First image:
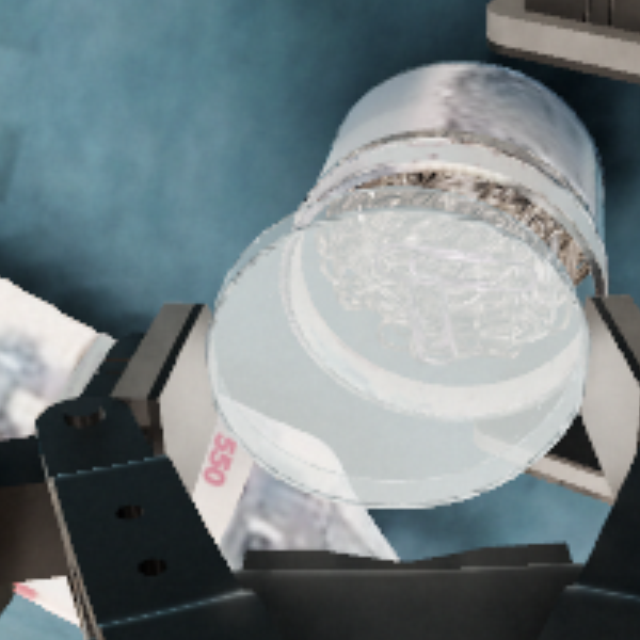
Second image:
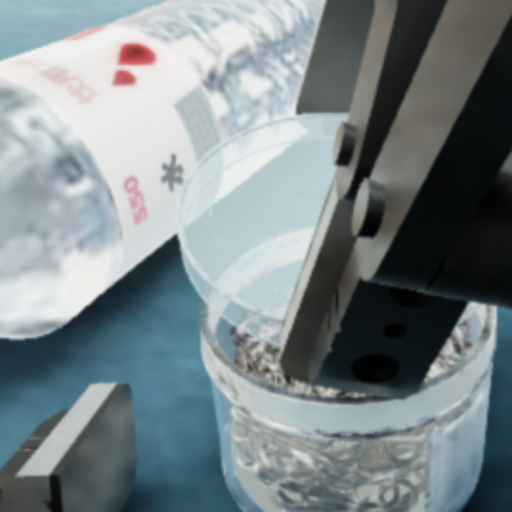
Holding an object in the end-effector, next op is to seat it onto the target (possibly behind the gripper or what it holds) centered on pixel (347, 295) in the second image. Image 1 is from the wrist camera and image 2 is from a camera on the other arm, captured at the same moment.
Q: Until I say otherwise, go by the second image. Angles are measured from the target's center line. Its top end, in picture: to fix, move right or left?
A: left

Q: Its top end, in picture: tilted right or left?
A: right

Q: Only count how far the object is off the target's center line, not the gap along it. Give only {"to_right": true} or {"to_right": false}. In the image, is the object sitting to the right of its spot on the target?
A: {"to_right": false}

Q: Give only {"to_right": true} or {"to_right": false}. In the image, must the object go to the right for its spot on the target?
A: {"to_right": true}

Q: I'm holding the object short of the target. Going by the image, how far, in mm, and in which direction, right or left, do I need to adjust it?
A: 0.7 mm, right

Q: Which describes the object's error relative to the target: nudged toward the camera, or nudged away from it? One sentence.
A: It's nudged away from the camera.

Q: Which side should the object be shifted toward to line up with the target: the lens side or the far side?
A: the lens side

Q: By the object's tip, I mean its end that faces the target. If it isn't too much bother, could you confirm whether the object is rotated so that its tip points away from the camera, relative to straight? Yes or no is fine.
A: Yes
